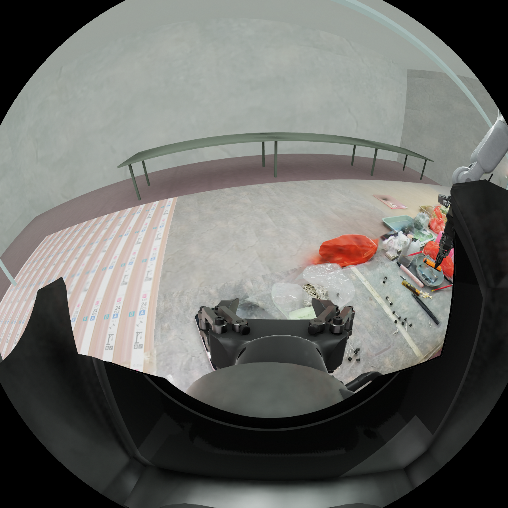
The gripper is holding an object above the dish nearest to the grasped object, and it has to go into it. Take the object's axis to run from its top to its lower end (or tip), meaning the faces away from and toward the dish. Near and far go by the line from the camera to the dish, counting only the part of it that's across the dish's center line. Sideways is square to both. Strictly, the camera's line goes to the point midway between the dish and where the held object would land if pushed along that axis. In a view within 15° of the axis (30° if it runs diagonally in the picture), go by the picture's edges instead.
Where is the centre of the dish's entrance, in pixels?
(429, 269)
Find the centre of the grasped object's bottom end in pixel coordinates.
(431, 265)
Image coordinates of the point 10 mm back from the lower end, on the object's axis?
(433, 263)
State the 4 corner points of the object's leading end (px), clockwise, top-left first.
(423, 258), (440, 269), (440, 272), (422, 261)
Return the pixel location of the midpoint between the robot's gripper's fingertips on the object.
(434, 267)
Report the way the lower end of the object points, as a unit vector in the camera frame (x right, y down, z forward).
[0.04, 0.77, 0.64]
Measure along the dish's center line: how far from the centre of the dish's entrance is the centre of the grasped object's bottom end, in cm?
Hard to tell at this size: probably 0.00 to 3.00 cm. A closer look would settle it.
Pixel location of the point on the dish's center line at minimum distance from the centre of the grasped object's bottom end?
(432, 265)
